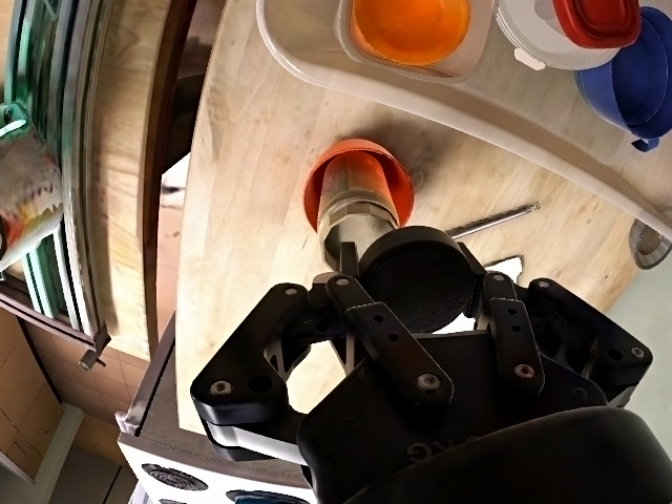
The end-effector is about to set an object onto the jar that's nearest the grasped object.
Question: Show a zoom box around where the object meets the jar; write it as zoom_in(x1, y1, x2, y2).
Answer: zoom_in(300, 140, 540, 380)
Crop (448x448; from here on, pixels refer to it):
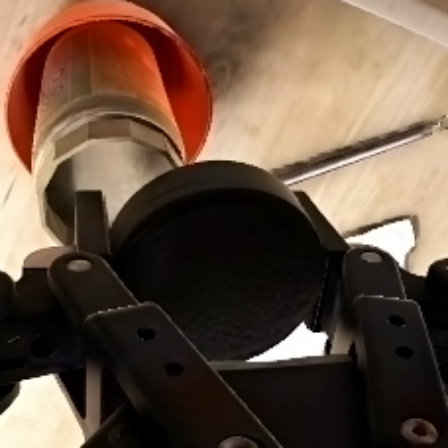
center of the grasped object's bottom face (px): [207, 252]
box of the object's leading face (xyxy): [103, 157, 305, 332]
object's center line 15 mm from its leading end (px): [220, 290]
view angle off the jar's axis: 33°
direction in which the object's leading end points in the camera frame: [0.00, -0.48, 0.88]
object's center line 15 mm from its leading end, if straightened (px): [219, 293]
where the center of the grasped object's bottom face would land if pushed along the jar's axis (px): [186, 183]

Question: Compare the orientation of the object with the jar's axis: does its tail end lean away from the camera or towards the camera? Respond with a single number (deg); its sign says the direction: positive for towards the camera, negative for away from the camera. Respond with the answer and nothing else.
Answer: 4

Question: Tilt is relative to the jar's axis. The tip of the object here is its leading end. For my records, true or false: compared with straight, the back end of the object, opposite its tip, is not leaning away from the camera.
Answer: True

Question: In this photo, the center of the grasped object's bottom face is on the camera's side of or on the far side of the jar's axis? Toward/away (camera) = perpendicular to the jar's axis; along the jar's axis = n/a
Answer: camera's side
